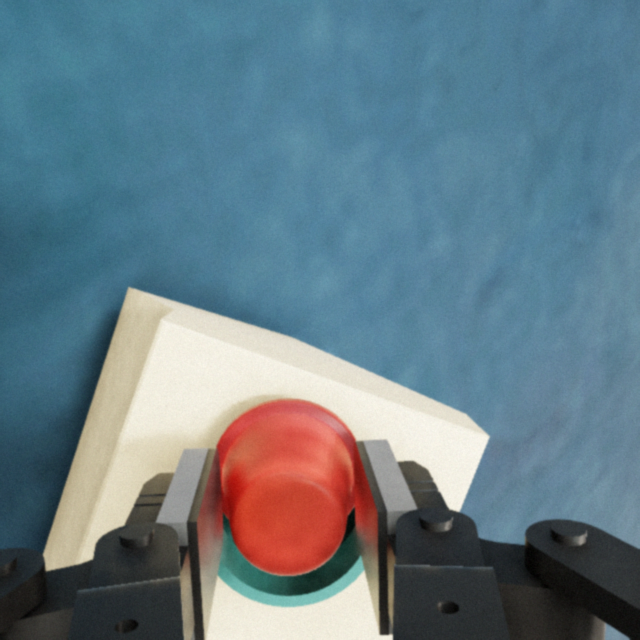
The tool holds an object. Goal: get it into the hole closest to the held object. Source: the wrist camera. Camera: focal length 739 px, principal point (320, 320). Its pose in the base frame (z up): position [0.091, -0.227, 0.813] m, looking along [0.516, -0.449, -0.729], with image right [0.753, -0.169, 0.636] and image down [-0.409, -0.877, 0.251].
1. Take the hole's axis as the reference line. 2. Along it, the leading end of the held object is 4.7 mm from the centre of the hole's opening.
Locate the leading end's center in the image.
(287, 470)

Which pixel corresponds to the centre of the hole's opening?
(290, 518)

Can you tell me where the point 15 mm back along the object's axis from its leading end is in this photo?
(288, 499)

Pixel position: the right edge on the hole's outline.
(371, 514)

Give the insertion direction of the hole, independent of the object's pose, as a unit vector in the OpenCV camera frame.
[-0.05, -0.11, 0.99]

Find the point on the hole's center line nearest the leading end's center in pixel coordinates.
(290, 526)

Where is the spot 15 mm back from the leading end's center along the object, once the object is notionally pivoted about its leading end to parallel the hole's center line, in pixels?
(288, 493)

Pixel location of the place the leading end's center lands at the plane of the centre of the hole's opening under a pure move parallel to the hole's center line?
(287, 463)

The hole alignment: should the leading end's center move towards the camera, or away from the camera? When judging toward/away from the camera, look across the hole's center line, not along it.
Away

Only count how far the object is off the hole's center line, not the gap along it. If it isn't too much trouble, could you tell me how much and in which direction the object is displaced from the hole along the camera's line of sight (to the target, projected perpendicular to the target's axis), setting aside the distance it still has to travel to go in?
13.1 mm toward the camera

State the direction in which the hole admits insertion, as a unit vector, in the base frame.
[0.52, -0.34, -0.79]

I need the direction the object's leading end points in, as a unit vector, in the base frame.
[0.55, -0.26, -0.80]

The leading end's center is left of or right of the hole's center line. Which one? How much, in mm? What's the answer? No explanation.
0.2 mm left

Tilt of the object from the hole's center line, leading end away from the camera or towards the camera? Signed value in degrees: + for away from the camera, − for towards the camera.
-5

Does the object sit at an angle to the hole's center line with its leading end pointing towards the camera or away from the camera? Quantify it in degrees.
5 degrees towards
